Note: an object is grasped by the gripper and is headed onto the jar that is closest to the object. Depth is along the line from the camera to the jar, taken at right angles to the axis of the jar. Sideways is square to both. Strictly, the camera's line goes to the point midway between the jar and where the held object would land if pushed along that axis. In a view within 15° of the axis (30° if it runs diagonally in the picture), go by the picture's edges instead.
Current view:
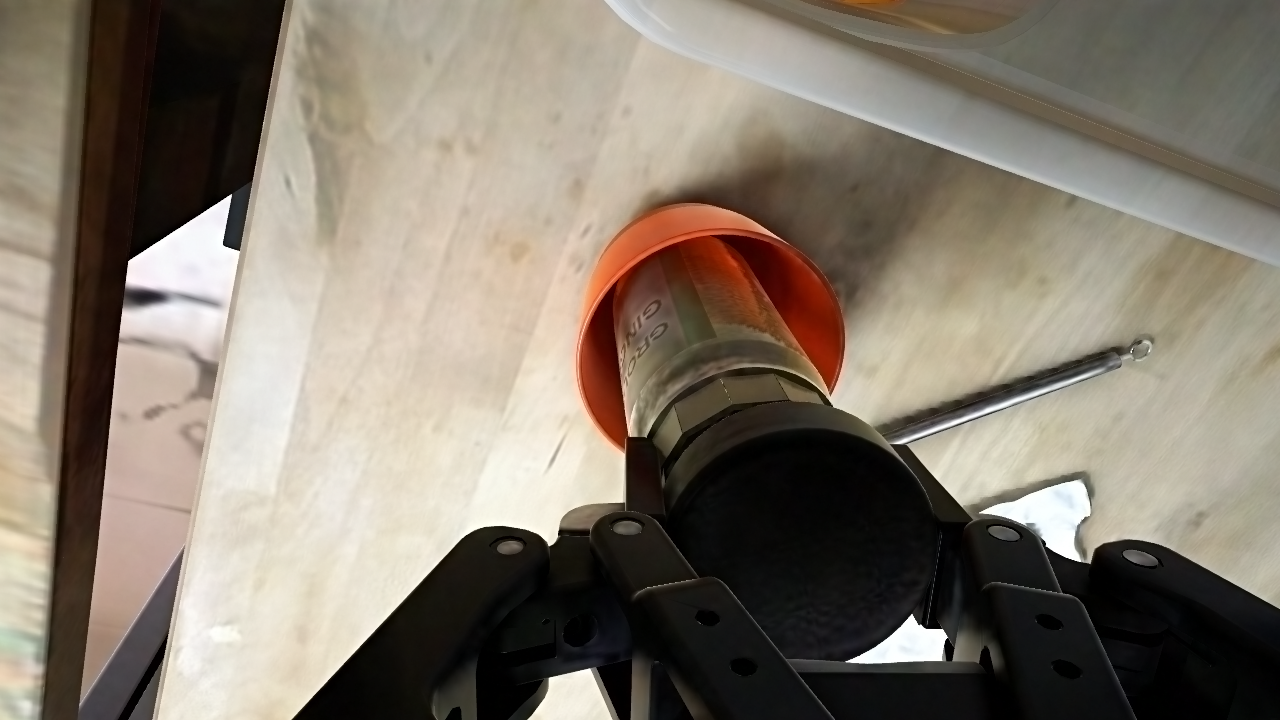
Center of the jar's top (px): (756, 489)
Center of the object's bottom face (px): (783, 517)
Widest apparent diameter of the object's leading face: 254 px
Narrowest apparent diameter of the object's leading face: 223 px
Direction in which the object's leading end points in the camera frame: [-0.02, -0.29, 0.96]
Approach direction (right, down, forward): [-0.11, -0.44, 0.89]
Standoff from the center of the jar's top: 10.6 mm
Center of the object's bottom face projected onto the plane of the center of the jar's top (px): (768, 485)
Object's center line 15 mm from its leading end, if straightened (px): (807, 571)

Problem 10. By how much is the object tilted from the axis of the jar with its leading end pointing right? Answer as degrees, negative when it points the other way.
+1

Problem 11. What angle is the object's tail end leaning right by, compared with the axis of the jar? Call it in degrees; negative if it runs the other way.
-1

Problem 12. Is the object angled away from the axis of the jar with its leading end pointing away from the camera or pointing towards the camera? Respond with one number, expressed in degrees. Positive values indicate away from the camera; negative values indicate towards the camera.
+11

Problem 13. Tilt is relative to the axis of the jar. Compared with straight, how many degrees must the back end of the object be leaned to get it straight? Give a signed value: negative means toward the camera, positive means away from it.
+11°
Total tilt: 11°
